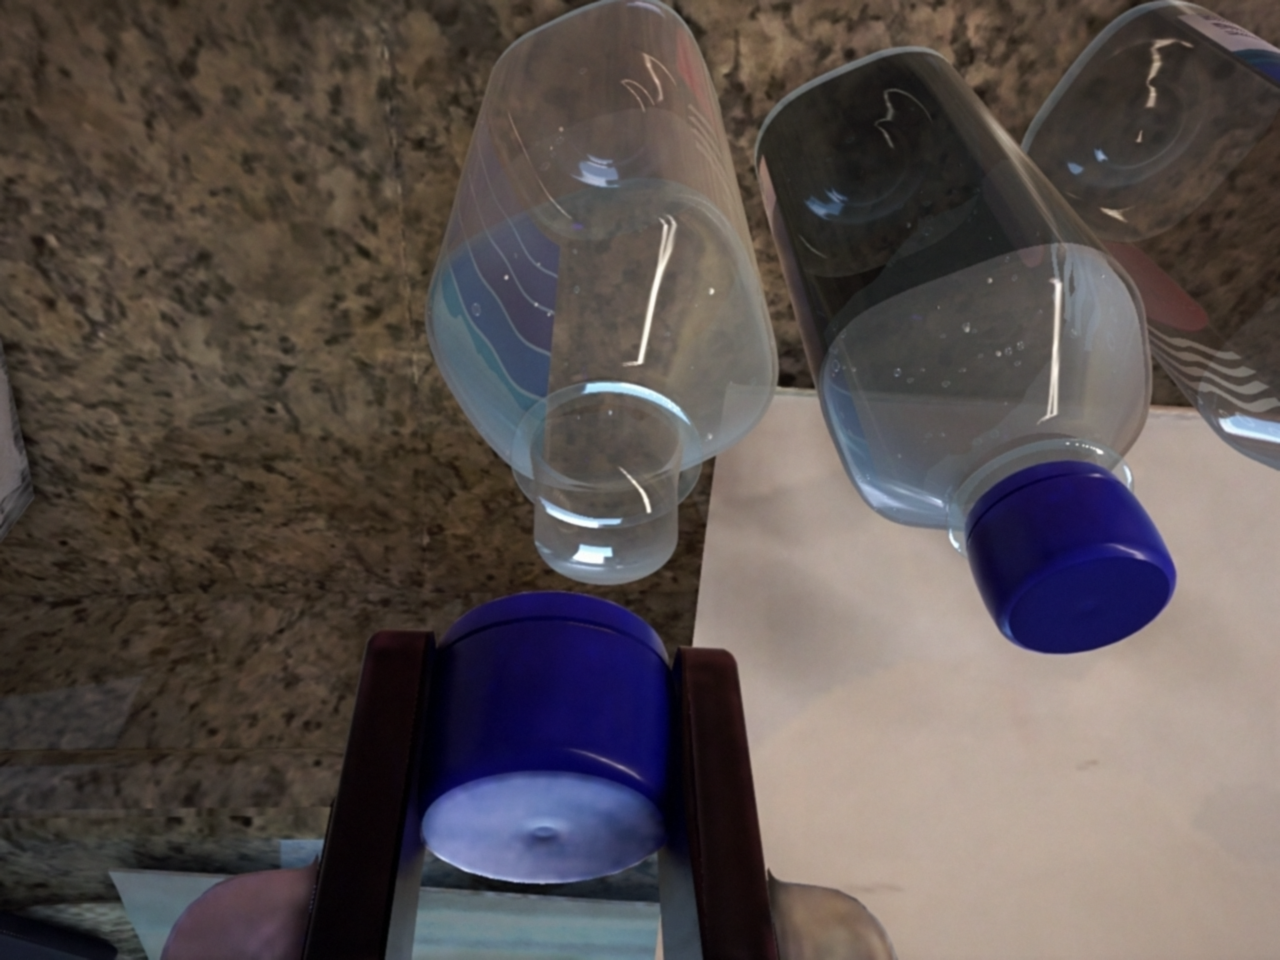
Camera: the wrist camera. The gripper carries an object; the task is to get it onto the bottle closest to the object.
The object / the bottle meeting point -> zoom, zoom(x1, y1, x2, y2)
zoom(260, 310, 890, 940)
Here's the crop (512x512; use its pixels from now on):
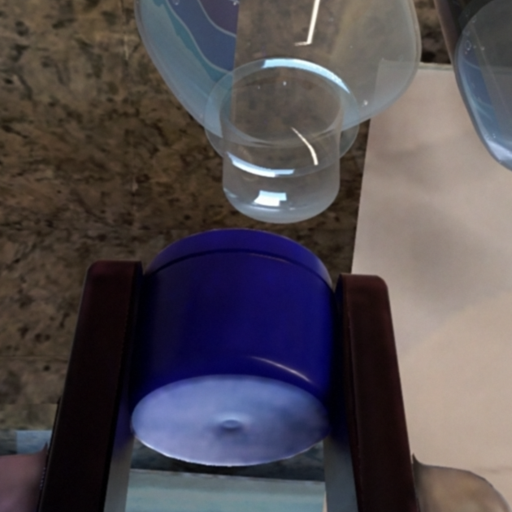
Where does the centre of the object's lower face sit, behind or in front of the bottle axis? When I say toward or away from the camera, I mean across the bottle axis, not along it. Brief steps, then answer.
Leading end at [237, 285], bottle at [281, 185]
Gap along the axis ≈ 30.8 mm
Pushed straight on, it lands at [246, 146]
Its miss has a component of 37.9 px toward the viewer
Scale that way ≈ 3.73 px/mm
Offset = 37.9 / 3.73 = 10.2 mm
Final answer: in front
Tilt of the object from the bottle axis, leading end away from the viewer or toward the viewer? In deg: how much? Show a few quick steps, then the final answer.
If it were straight, the object would be seen about 55° from end-on
It's seen about 54° from end-on
Its tail end leans 55 - 54 = 1° toward the viewer, so its leading end points away from the viewer
Final answer: away, 1 degree
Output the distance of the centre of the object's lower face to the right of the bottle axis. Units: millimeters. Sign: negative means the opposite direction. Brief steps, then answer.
Leading end at [237, 285], bottle at [281, 185]
Gap along the axis ≈ 30.8 mm
Pushed straight on, it lands at [246, 146]
Its miss has a component of 36.1 px to the left
Scale that way ≈ 5.3 px/mm
Offset = 36.1 / 5.3 = 6.8 mm
Final answer: -6.8
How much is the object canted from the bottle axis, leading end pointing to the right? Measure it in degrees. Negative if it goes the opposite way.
0
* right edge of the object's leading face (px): [331, 287]
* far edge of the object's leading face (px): [238, 337]
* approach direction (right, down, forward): [-0.02, -0.68, 0.73]
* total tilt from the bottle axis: 0 degrees
